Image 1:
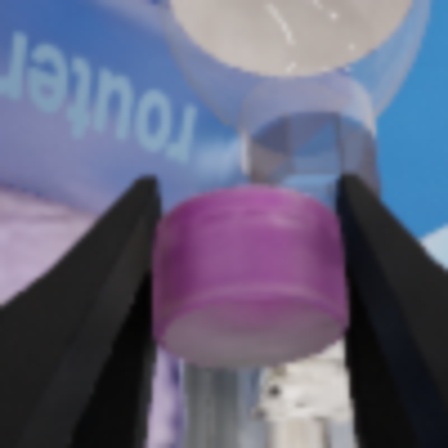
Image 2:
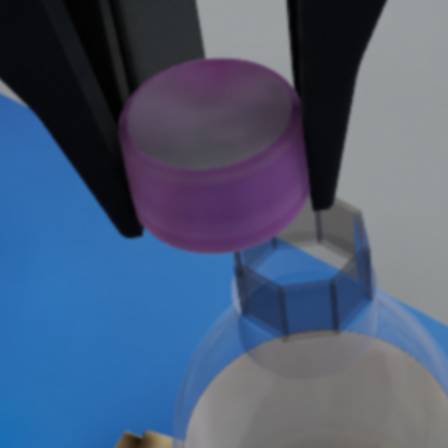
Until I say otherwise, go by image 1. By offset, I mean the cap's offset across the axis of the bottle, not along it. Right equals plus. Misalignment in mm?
-11.6 mm
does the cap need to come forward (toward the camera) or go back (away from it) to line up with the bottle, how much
back, 6.4 mm
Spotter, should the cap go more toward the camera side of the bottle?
No
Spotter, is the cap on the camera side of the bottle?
Yes
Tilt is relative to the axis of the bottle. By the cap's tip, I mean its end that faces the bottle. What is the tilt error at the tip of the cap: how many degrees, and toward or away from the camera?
2.3° toward the camera
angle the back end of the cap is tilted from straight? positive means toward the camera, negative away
-2.3°
